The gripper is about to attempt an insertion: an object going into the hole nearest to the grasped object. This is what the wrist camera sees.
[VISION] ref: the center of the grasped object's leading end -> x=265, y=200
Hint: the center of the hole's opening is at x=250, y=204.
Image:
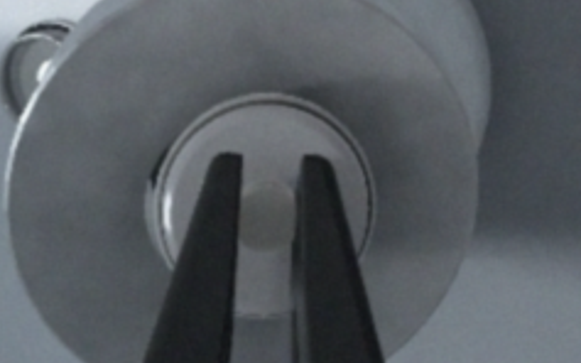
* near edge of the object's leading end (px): x=252, y=94
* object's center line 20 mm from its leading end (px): x=267, y=225
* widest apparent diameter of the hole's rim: 209 px
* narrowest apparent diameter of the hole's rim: 190 px
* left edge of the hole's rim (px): x=145, y=220
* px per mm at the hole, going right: 6.9
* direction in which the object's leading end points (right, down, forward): [-0.11, 0.07, 0.99]
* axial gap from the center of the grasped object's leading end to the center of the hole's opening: 8 mm
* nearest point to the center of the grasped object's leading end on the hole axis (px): x=252, y=227
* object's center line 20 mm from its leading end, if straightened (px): x=275, y=271
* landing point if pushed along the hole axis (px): x=262, y=178
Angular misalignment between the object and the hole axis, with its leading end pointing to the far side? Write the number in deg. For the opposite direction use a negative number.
16
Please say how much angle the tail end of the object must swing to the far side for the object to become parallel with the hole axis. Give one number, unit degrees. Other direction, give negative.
16
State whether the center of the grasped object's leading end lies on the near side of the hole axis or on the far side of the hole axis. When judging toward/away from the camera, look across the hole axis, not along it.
near side
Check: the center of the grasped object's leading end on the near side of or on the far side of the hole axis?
near side
